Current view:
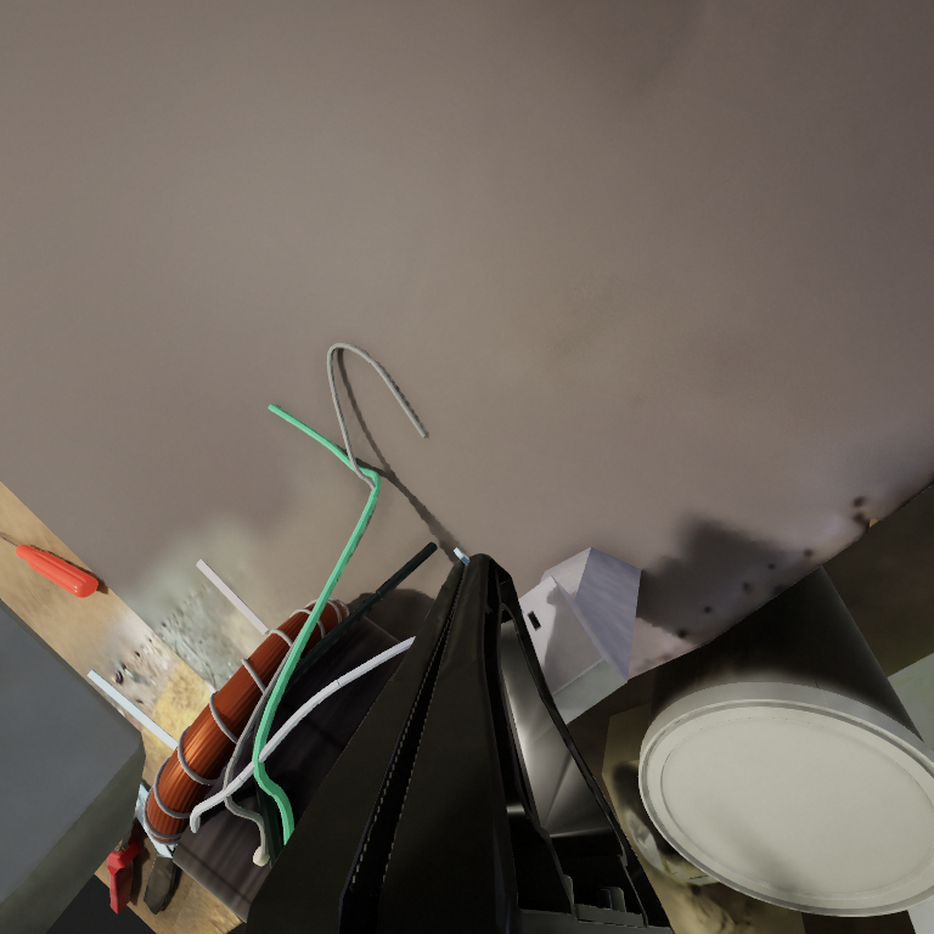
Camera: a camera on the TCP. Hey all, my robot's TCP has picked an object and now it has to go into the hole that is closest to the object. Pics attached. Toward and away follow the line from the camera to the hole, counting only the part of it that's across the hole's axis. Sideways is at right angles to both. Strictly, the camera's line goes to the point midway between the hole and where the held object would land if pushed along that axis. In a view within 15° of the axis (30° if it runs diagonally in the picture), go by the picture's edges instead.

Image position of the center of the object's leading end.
(519, 608)
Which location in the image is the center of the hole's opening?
(534, 620)
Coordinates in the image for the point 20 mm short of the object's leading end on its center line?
(482, 574)
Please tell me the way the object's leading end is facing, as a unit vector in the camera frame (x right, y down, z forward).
[0.54, 0.60, 0.59]
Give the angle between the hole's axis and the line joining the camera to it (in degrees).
37
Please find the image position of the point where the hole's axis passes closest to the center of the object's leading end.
(519, 607)
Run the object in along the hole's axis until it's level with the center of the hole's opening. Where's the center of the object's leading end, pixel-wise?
(534, 622)
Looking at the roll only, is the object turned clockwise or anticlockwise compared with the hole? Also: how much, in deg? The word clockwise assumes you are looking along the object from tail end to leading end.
11° anticlockwise
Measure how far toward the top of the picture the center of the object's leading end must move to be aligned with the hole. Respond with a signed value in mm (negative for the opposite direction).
0.4
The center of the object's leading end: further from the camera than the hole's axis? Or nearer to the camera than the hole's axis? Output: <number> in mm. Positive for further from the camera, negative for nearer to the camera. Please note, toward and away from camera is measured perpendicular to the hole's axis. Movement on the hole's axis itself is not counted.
-0.3
